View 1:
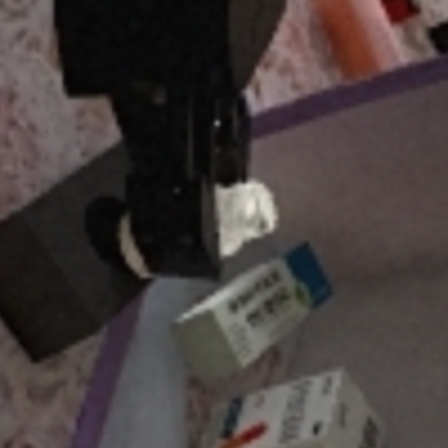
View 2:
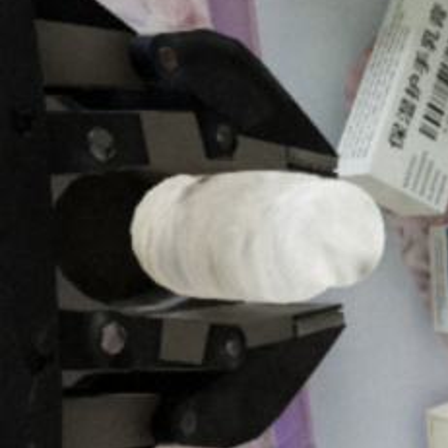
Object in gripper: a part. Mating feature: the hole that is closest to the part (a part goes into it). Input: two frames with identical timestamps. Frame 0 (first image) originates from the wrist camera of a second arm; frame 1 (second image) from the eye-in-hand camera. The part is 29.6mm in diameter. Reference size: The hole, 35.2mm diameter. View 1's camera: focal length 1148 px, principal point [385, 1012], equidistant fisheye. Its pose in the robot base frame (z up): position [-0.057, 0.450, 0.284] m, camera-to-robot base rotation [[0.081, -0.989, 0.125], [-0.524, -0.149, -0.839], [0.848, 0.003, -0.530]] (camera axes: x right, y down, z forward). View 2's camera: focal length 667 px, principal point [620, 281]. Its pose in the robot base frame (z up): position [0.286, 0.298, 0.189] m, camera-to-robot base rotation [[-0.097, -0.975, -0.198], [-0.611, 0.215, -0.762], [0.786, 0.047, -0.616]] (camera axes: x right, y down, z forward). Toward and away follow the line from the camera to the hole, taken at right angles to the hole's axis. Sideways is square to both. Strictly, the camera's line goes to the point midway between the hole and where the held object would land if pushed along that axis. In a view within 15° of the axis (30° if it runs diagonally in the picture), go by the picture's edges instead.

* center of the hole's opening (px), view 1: [117, 233]
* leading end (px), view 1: [138, 245]
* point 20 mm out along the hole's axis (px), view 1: [155, 213]
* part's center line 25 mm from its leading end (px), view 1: [192, 227]
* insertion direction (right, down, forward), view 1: [-0.85, 0.00, 0.53]
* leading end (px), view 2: [195, 235]
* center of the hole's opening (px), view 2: [144, 236]
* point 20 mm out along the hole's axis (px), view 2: [176, 236]
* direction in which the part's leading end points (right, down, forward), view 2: [-0.87, -0.03, 0.50]
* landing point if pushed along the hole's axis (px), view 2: [189, 235]
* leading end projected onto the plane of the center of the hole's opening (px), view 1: [132, 249]
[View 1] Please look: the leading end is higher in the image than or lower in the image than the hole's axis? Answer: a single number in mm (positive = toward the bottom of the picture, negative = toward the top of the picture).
8.7
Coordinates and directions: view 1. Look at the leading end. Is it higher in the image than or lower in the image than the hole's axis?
lower
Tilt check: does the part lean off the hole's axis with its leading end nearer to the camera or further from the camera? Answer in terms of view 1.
nearer
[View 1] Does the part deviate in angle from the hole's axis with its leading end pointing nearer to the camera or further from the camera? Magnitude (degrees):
4° nearer
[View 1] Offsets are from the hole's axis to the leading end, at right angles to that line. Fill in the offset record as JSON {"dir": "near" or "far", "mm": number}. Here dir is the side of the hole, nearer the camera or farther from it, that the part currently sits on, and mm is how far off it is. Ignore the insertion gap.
{"dir": "far", "mm": 3.8}
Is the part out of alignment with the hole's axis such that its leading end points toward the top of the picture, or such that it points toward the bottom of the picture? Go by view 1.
up
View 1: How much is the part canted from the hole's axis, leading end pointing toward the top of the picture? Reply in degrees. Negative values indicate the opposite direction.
7
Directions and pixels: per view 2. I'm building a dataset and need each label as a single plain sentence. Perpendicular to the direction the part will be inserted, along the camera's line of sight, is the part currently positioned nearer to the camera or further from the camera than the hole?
It is positioned further from the camera.
